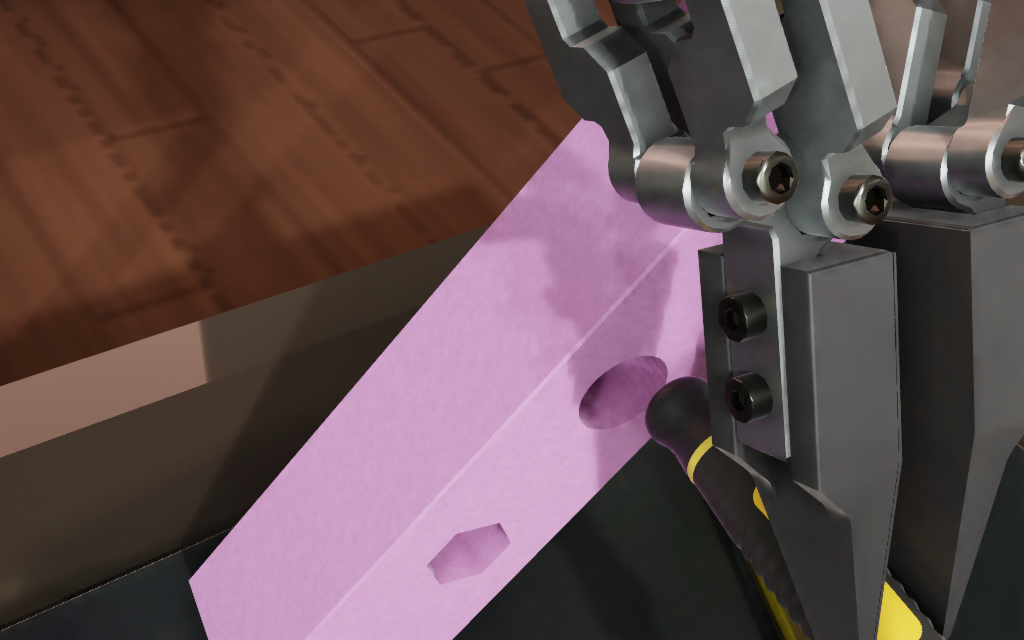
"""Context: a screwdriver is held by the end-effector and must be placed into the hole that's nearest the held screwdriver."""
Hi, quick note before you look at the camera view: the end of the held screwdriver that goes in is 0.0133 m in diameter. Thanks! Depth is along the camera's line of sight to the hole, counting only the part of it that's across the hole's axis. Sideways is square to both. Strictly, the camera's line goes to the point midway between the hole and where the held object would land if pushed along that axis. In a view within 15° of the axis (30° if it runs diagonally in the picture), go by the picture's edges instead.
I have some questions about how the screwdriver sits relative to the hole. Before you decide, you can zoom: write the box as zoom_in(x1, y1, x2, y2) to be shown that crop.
zoom_in(440, 120, 850, 530)
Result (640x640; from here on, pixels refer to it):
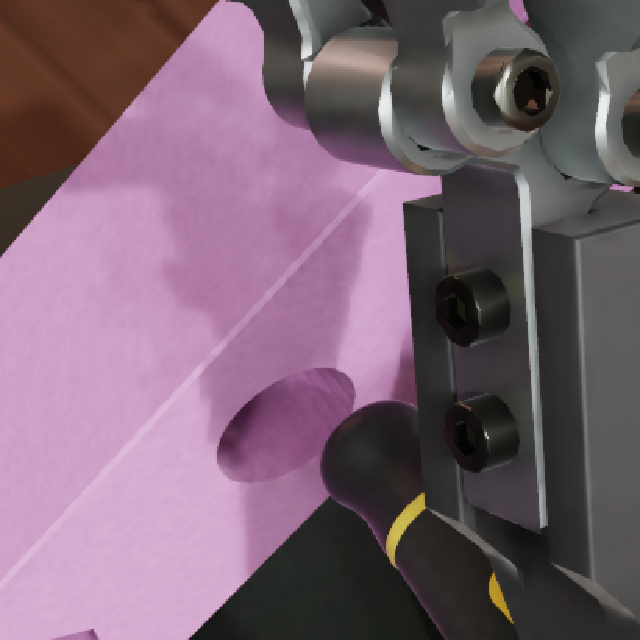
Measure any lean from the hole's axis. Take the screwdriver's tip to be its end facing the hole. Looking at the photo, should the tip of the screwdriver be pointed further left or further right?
It should be pointed further right.
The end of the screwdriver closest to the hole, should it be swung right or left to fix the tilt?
It should be swung right.
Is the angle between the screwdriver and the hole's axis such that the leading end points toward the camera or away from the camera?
Away
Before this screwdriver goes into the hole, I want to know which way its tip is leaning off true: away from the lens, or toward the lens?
Away from the lens
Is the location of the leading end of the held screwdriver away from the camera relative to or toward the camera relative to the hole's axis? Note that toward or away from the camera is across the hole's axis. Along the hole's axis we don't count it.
Toward
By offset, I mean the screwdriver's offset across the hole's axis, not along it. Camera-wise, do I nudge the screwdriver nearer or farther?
farther
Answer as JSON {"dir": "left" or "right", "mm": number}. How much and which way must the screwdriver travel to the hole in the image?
{"dir": "left", "mm": 6}
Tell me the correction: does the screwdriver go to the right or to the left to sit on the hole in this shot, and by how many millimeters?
To the left, 6 millimeters
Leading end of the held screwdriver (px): [360, 435]
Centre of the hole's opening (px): [286, 426]
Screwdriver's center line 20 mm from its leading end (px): [472, 565]
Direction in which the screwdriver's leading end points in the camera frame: [-0.46, -0.59, 0.66]
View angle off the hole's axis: 58°
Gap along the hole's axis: 11 mm
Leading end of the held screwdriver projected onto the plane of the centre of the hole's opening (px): [307, 365]
